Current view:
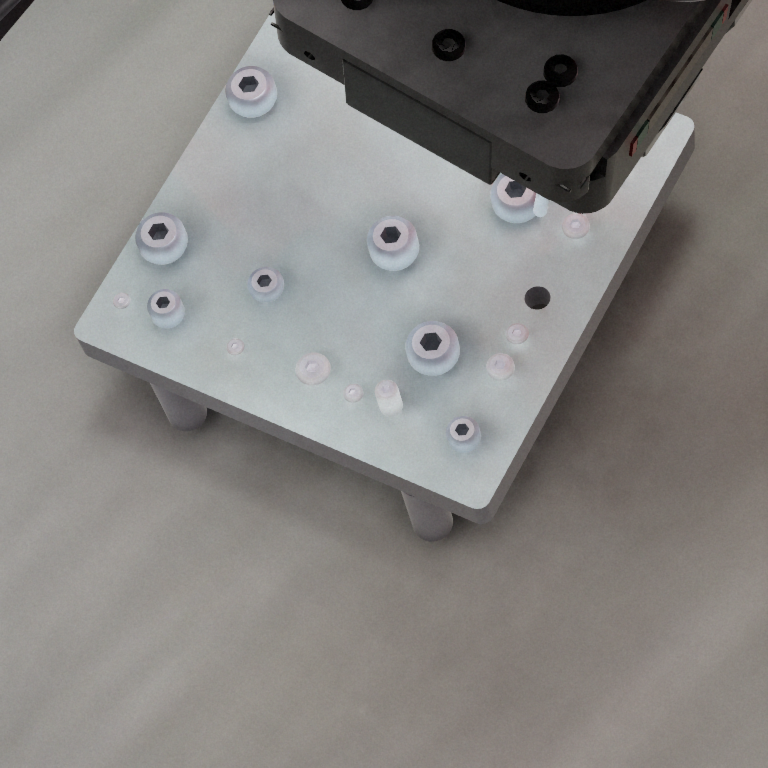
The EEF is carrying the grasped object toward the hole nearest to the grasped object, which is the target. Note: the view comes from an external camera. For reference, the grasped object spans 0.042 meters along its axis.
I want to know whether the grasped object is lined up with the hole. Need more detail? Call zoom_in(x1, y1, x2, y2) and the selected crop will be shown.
zoom_in(430, 160, 630, 360)
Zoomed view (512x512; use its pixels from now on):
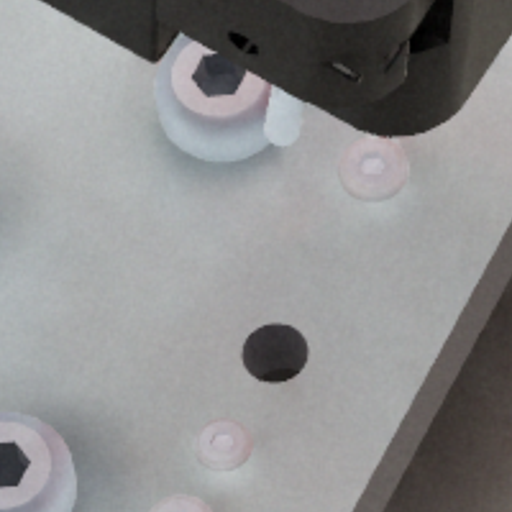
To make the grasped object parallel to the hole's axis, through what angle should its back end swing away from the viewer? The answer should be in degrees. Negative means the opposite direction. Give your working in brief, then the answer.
Bottom at x=281, y=132
10 mm back along its center line: x=290, y=87
If it were straight, that would be at x=272, y=76
The difference has a component of 13.4 px toward the viewer
At about 9.82 px/mm, that's 13.4 / 9.82 = 1.4 mm
Its back end leans asin(1.4 / 10) = 8° that way, so its bottom points away from the viewer
Answer: 8
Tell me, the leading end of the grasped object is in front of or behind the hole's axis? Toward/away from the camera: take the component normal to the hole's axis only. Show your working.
Bottom at x=281, y=132, hole at x=275, y=353
Gap along the axis ≈ 22.9 mm
Pushed straight in, it lands at x=302, y=254
Its miss has a component of 92.9 px away from the viewer
Scale that way ≈ 9.53 px/mm
Offset = 92.9 / 9.53 = 9.7 mm
Answer: behind
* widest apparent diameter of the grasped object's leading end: 37 px
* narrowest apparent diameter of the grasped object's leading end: 34 px
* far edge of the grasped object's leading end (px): x=278, y=115
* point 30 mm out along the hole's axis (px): x=246, y=195
